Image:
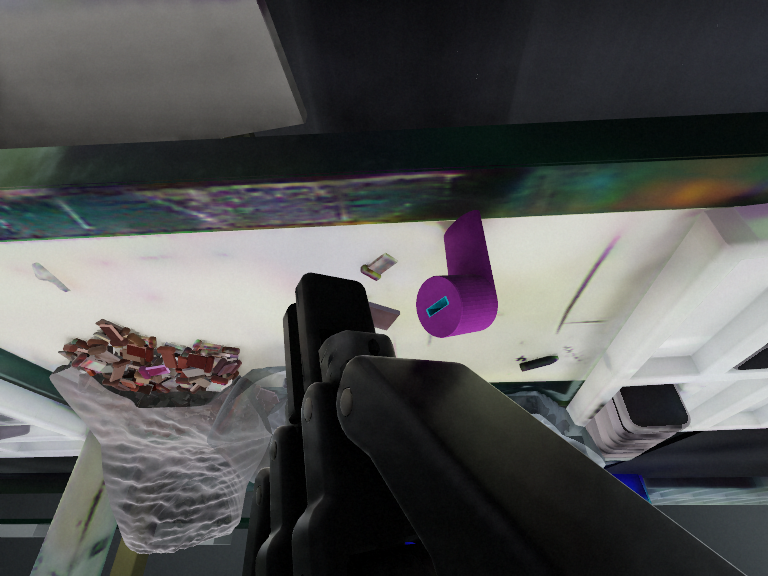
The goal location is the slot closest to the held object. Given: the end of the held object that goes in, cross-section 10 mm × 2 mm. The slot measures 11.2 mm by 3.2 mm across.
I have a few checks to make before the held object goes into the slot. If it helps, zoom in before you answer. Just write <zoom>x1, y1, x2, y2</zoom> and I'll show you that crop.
<zoom>330, 250, 480, 400</zoom>
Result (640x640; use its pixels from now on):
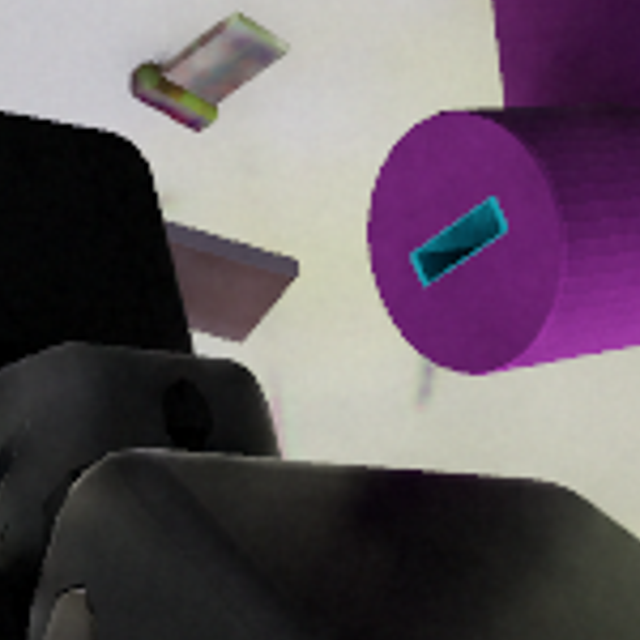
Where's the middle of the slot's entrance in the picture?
(458, 242)
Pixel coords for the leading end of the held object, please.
(270, 303)
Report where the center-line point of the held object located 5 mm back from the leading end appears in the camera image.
(217, 288)
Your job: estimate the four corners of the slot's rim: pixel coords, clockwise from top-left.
(415, 253), (489, 200), (503, 231), (427, 283)
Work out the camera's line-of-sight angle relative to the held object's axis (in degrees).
66 degrees
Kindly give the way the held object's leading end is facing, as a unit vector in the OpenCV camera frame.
[0.89, 0.28, 0.37]
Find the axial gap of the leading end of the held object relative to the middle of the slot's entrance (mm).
24.5 mm
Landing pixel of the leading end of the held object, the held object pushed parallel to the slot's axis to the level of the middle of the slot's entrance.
(470, 277)
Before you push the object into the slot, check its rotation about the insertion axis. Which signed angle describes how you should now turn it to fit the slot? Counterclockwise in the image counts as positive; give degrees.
-10°
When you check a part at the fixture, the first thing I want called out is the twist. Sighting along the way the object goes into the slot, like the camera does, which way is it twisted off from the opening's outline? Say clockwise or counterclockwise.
counterclockwise
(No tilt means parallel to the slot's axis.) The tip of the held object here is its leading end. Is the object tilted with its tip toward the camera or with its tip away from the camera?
It's tilted 14° with its tip toward the camera.
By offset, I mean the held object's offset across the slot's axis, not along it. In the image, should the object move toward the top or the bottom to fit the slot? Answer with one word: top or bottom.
top
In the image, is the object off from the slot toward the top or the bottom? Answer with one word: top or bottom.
bottom
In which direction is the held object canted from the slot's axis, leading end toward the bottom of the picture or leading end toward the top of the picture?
down
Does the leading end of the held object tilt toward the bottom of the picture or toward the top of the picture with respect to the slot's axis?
down
